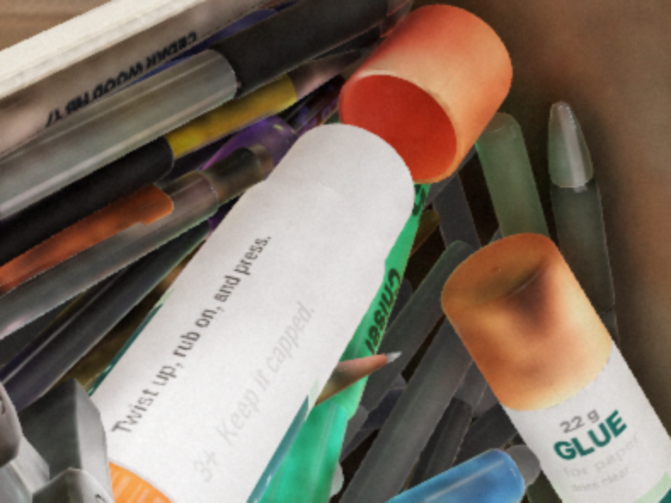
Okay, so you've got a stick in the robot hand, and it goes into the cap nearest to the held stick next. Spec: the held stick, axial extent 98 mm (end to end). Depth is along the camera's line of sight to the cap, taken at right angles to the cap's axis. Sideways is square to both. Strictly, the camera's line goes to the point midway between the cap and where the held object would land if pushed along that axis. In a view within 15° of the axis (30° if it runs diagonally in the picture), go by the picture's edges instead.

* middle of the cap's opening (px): [398, 128]
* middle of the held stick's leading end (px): [350, 182]
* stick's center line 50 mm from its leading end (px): [222, 373]
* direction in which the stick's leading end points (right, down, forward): [0.37, -0.47, 0.80]
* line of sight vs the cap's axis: 46°
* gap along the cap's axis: 22.4 mm
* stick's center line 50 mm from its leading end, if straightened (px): [185, 390]
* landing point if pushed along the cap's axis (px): [407, 110]

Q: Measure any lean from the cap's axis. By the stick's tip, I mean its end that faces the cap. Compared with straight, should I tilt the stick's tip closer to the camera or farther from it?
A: Closer to the camera.

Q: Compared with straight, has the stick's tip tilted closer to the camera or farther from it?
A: Farther from the camera.

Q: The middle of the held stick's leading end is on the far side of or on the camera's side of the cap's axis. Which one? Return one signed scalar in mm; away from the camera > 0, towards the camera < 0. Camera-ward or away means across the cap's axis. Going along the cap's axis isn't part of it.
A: -5.3
